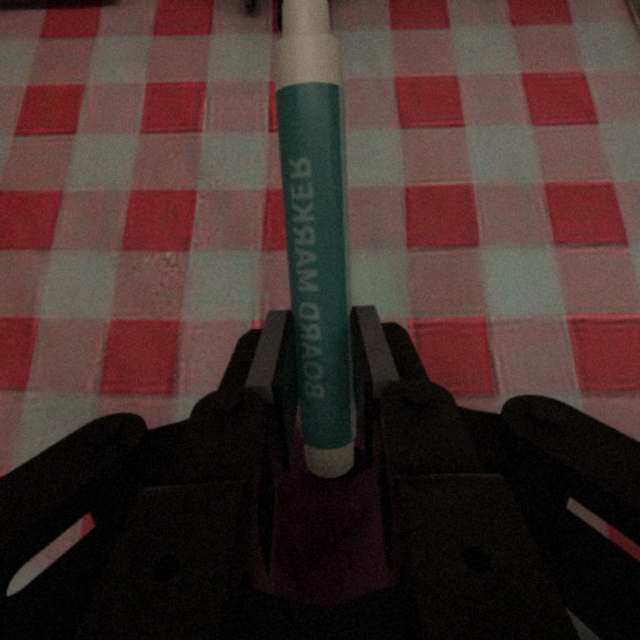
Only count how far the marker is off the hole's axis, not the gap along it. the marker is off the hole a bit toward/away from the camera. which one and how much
toward, 4.9 mm

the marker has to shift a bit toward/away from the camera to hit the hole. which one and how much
away, 4.9 mm

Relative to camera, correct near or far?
Far

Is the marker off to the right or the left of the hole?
It's off to the left.

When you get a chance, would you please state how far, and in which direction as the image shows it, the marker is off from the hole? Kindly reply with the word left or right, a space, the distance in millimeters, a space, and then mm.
left 2.7 mm
